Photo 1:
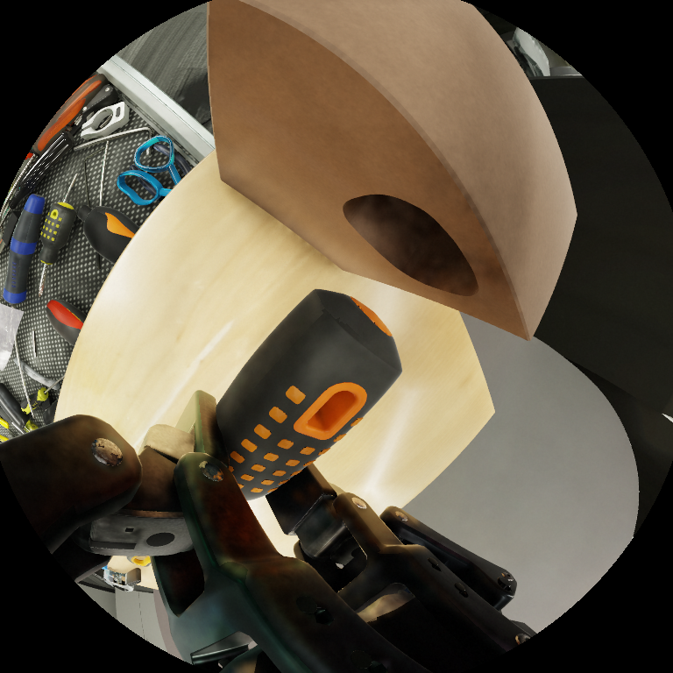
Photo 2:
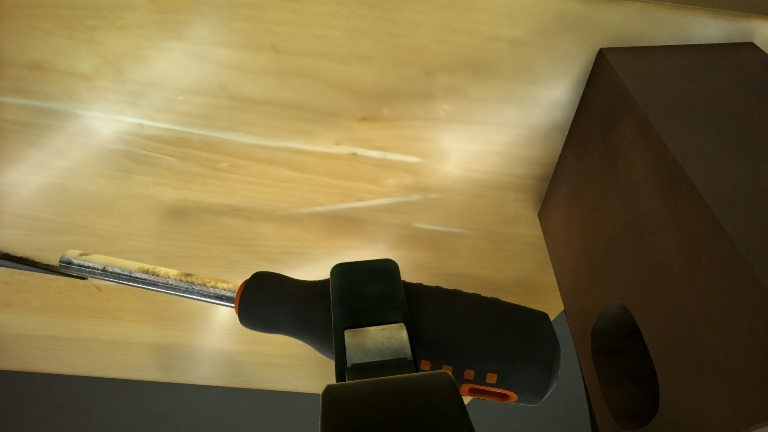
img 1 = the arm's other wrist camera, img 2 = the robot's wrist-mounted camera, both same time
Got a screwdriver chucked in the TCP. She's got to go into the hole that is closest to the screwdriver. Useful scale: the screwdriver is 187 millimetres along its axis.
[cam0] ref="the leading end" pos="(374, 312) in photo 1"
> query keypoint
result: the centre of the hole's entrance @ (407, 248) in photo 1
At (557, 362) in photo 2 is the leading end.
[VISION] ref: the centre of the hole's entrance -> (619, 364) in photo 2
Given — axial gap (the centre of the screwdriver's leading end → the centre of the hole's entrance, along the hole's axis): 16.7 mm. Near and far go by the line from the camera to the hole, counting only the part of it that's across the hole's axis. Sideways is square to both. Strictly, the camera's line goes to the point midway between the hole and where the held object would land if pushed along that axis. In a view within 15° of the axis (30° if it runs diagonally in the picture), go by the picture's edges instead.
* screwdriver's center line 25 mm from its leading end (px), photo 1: (308, 382)
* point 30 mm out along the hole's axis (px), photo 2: (517, 362)
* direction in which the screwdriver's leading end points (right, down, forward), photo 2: [0.97, 0.15, -0.18]
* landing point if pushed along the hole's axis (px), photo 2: (612, 363)
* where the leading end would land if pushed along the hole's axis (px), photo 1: (411, 257)
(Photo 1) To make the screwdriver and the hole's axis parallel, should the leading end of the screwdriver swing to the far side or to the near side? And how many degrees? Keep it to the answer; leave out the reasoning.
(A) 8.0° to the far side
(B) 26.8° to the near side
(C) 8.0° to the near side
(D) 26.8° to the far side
A
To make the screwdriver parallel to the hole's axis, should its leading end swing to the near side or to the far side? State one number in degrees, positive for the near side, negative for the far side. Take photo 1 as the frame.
-8.0
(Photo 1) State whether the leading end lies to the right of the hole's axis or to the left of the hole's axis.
right
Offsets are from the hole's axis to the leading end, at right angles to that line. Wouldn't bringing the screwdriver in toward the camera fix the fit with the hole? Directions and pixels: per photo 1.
Yes
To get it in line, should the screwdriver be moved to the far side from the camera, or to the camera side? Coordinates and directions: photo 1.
To the camera side, 3.6 mm.
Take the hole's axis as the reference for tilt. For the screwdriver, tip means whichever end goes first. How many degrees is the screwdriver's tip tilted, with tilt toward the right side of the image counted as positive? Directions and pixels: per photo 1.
7.3°
